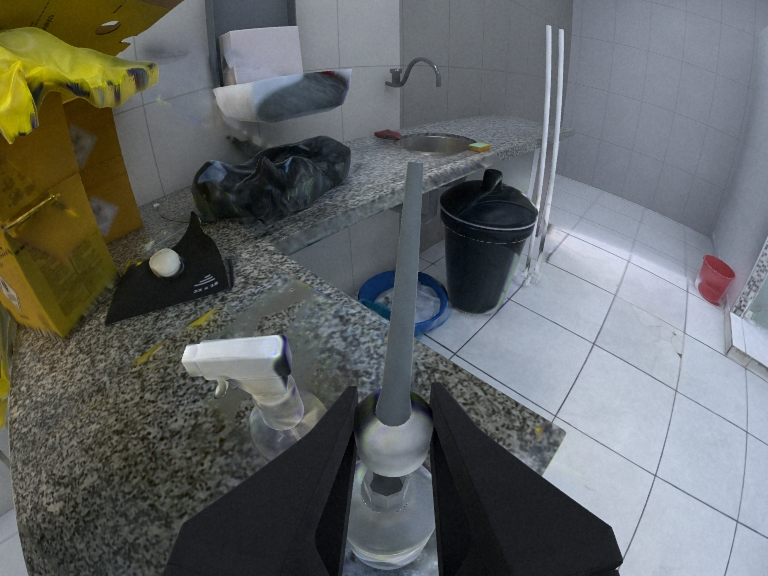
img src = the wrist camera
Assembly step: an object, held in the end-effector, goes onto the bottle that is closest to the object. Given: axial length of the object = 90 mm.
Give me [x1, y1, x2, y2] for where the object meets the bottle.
[250, 310, 490, 550]
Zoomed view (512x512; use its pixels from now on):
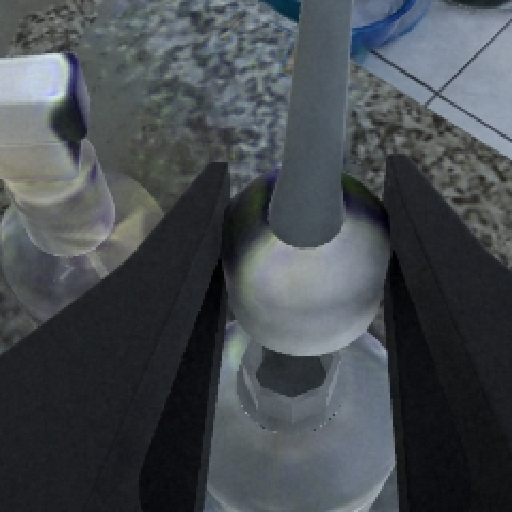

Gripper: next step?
Move the object 0.25 cm left. Then guide it straight on.
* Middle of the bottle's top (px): x=290, y=358
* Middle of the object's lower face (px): x=304, y=286
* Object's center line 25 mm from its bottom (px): x=306, y=208
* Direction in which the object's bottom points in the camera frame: [0.01, 0.78, 0.62]
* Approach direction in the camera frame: [0.01, 0.79, 0.61]
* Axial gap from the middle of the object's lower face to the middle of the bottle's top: 3.47 cm
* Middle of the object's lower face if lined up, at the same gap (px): x=289, y=285
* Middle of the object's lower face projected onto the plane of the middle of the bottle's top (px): x=303, y=359
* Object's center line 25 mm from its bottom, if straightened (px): x=306, y=206
